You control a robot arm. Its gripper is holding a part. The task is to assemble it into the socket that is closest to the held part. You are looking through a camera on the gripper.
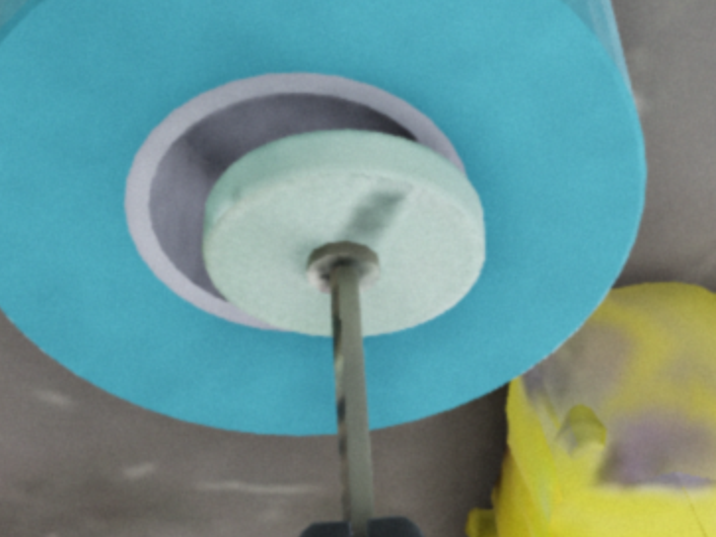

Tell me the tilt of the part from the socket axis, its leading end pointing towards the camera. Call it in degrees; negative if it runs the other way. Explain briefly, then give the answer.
If it were straight, the part would be seen about 42° from end-on
It's seen about 53° from end-on
Its tail end leans 53 - 42 = 11° away from the camera, so its leading end points towards the camera
Answer: 11

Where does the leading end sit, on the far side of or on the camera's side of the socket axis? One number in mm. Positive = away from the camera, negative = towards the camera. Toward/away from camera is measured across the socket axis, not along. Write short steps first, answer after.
Leading end at (343, 215), socket at (298, 210)
Gap along the axis ≈ 2.8 mm
Pushed straight in, it lands at (343, 193)
Its miss has a component of 17.7 px towards the camera
Scale that way ≈ 8.89 px/mm
Offset = 17.7 / 8.89 = 2.0 mm
Answer: -2.0

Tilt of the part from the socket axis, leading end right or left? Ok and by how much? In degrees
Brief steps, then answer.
Leading end at (343, 215)
20 mm back along its center line: (343, 429)
If it were straight, that would be at (346, 399)
The difference has a component of 2.8 px left
At about 13.54 px/mm, that's 2.8 / 13.54 = 0.2 mm
Its tail end leans asin(0.2 / 20) = 1° that way, so its leading end points right
Answer: Right, 1 degree

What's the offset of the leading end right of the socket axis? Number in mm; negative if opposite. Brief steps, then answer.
Leading end at (343, 215), socket at (298, 210)
Gap along the axis ≈ 2.8 mm
Pushed straight in, it lands at (343, 193)
Its miss has a component of 45.1 px right
Scale that way ≈ 11.87 px/mm
Offset = 45.1 / 11.87 = 3.8 mm
Answer: 3.8

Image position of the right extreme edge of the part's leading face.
(483, 216)

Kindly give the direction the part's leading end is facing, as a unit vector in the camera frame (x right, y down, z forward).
[0.00, -0.76, 0.65]
